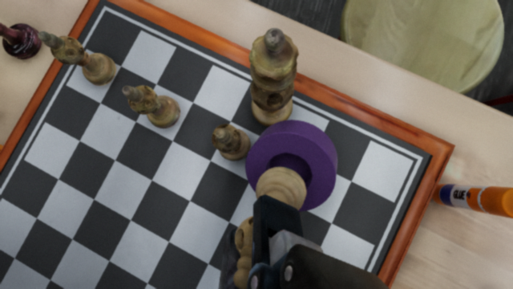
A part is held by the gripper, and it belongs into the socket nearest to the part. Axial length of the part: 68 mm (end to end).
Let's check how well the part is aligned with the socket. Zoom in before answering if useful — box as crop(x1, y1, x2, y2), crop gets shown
crop(170, 39, 420, 289)
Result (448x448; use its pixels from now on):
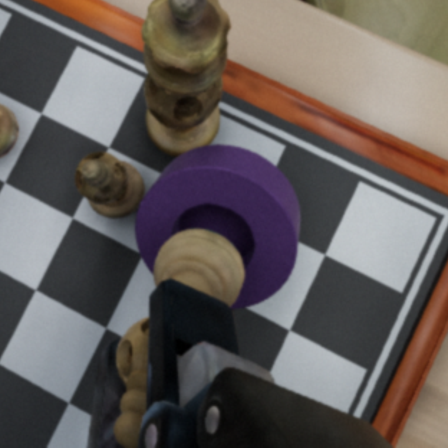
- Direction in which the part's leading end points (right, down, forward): [0.31, -0.42, 0.85]
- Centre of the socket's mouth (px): (212,243)

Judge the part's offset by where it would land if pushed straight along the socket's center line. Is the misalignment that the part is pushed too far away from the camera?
No

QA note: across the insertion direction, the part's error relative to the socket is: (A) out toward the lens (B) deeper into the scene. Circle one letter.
A

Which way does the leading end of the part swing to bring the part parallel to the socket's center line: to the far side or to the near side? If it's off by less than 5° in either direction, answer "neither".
neither
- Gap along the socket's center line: 20 mm

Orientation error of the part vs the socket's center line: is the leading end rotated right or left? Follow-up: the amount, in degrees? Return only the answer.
Right, 1°
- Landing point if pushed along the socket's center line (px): (213,235)
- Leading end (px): (201,265)
